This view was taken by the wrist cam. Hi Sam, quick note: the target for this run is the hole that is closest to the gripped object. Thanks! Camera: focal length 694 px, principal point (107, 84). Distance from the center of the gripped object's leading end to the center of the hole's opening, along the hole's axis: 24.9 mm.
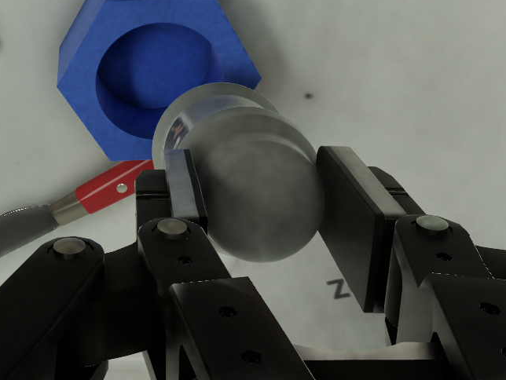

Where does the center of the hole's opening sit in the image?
(159, 83)
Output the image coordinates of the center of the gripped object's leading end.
(220, 149)
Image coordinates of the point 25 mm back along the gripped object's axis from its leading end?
(232, 165)
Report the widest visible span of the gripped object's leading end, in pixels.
137 px
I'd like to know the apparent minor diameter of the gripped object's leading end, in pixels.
133 px
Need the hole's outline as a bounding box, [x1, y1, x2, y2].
[95, 22, 223, 139]
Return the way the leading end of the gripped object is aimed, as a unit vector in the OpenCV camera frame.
[0.02, -0.08, 1.00]
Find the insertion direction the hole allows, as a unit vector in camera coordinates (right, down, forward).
[-0.04, -0.42, 0.91]
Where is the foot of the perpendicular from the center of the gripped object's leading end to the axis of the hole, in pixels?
(168, 116)
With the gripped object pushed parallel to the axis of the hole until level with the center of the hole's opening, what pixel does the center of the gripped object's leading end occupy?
(207, 114)
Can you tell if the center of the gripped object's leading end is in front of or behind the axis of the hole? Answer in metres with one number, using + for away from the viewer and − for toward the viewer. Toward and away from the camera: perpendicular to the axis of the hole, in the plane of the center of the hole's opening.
0.0174
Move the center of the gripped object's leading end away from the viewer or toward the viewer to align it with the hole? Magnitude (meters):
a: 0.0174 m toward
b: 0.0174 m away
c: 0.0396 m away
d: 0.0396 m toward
a
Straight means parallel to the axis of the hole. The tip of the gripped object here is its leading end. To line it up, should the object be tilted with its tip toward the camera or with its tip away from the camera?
Tilt it 20° with its tip toward the camera.
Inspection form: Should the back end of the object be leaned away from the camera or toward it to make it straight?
The back end should be leaned 20° away from the camera.
